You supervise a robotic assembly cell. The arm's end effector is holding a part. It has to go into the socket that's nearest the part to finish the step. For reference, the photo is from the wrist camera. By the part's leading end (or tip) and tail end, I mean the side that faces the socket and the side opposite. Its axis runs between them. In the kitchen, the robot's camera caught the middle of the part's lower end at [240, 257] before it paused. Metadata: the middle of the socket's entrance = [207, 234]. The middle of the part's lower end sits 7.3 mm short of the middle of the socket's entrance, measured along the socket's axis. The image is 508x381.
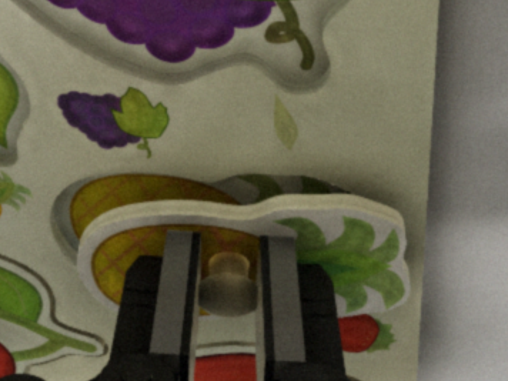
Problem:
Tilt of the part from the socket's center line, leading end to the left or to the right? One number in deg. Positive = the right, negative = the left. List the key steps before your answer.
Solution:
Leading end at [240, 257]
10 mm back along its center line: [239, 298]
If it were straight, that would be at [236, 297]
The difference has a component of 3.6 px to the right
At about 5.06 px/mm, that's 3.6 / 5.06 = 0.7 mm
Its tail end leans asin(0.7 / 10) = 4° that way, so its leading end points to the left
Final answer: -4

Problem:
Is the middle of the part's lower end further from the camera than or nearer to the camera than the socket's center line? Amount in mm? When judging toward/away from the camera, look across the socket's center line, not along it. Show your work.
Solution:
Leading end at [240, 257], socket at [207, 234]
Gap along the axis ≈ 7.3 mm
Pushed straight in, it lands at [243, 229]
Its miss has a component of 9.6 px nearer to the camera
Scale that way ≈ 3.04 px/mm
Offset = 9.6 / 3.04 = 3.2 mm
Final answer: 3.2 mm nearer

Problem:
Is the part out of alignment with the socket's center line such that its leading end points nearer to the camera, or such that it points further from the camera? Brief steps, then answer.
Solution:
If it were straight, the part would be seen about 52° from end-on
It's seen about 54° from end-on
Its tail end leans 54 - 52 = 2° further from the camera, so its leading end points nearer to the camera
Final answer: nearer

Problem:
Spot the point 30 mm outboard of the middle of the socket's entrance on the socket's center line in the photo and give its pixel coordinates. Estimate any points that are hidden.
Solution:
[190, 355]
